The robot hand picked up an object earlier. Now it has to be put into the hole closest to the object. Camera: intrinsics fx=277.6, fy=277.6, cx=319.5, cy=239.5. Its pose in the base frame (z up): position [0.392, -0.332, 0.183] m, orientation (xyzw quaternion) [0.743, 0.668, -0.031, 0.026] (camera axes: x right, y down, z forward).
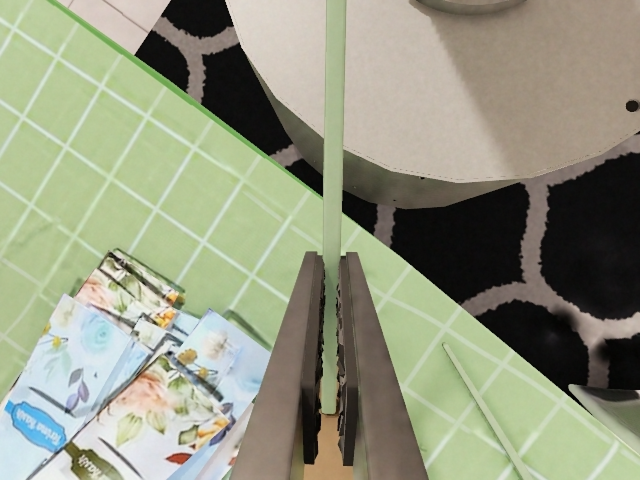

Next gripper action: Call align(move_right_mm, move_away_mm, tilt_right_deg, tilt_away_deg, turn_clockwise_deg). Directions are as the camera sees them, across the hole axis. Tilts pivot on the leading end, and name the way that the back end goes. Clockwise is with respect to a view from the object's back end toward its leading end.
align(0.7, 2.6, -5, -2, 0)
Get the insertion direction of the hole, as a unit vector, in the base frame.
[0.87, -0.04, -0.49]
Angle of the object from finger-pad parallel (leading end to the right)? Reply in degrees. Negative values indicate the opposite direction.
-0.1
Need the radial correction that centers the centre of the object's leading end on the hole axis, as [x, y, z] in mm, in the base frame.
[-1.3, 0.3, -2.3]
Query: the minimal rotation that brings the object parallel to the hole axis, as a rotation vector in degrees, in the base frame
[3, 2, 4]
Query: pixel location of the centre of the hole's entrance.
(329, 406)
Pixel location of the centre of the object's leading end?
(328, 408)
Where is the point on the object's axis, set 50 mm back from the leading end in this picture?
(330, 327)
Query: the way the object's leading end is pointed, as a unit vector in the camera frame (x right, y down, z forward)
[0.00, 0.89, 0.45]
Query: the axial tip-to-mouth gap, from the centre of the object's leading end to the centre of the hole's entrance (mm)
3 mm
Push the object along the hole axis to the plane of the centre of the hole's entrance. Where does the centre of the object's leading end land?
(329, 411)
